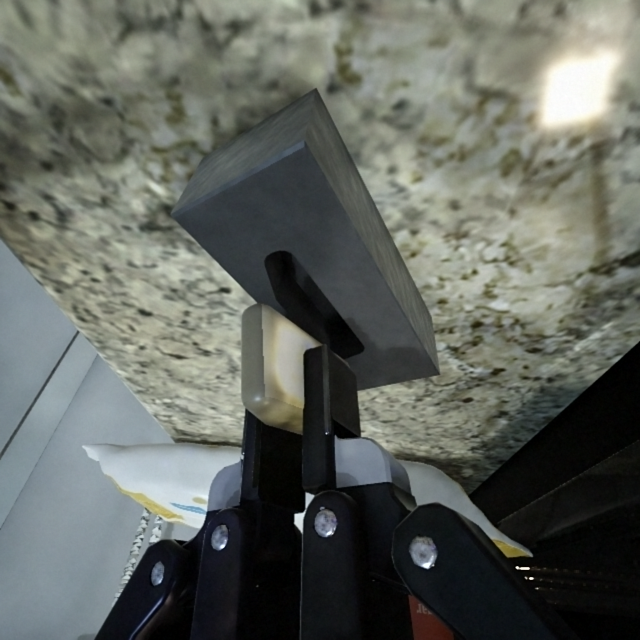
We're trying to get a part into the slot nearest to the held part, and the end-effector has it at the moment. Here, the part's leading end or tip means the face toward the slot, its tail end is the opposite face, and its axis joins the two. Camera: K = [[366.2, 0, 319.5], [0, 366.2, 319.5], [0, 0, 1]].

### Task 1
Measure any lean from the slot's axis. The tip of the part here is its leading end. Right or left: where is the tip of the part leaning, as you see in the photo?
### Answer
left
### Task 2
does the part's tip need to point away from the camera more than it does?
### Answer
yes
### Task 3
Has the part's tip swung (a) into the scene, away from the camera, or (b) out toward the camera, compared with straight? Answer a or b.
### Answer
b
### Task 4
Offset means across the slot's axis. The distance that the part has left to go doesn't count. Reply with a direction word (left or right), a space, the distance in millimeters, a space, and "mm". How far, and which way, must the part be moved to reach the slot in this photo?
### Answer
right 4.3 mm
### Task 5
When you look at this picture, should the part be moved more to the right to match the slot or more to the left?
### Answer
right
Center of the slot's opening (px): [313, 314]
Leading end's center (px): [296, 342]
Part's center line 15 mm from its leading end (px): [300, 387]
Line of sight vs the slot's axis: 50 degrees
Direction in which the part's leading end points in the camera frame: [-0.11, -0.85, 0.51]
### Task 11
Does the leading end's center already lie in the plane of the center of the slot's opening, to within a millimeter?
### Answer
No
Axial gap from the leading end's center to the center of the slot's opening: 11.6 mm
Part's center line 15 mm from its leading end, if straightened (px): [290, 383]
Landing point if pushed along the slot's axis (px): [300, 314]
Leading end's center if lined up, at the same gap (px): [310, 342]
